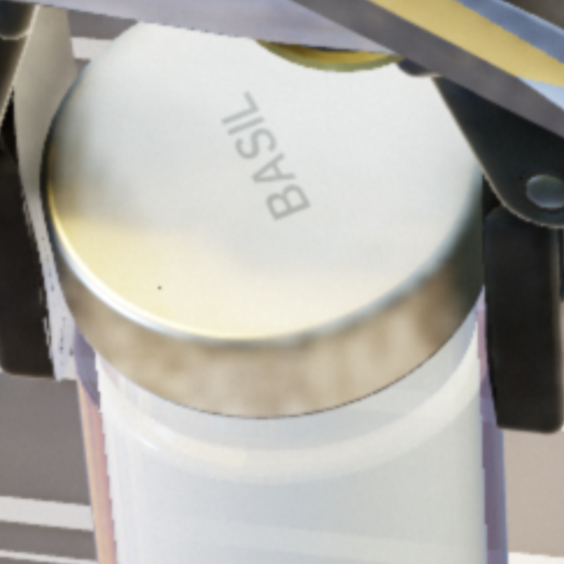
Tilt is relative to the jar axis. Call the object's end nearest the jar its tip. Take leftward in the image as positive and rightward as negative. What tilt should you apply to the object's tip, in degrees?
3°
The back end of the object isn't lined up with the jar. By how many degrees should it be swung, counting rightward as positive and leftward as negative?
+3°
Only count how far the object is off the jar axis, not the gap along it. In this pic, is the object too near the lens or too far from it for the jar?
Too near
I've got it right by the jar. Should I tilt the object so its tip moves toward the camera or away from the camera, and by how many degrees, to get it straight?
Tip toward the camera, 11°
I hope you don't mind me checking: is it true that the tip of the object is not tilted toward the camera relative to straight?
Yes
